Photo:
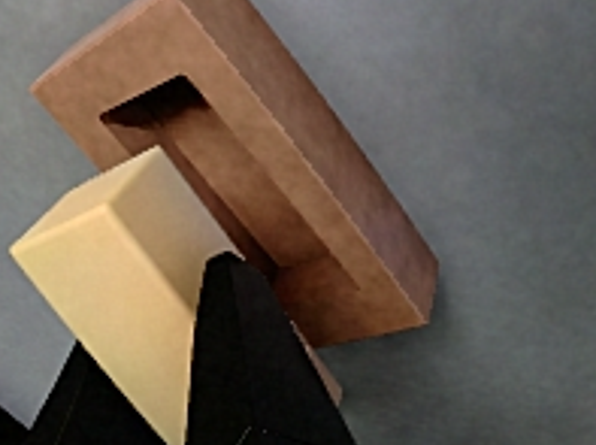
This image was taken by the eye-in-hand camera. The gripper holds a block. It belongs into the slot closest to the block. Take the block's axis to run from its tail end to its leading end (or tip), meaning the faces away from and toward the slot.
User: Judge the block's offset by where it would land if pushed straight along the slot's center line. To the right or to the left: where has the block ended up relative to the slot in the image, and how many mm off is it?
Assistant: To the right, 3.9 mm

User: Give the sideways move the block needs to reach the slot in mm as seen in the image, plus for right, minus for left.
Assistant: -3.9 mm

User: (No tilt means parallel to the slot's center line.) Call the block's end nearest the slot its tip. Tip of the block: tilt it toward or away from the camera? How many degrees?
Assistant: Toward, 14°

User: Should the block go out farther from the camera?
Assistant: Yes

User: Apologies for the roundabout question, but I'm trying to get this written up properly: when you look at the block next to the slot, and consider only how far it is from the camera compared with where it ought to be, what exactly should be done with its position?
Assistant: Move it farther from the camera

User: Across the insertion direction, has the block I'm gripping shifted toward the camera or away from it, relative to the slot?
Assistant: It has shifted toward the camera.
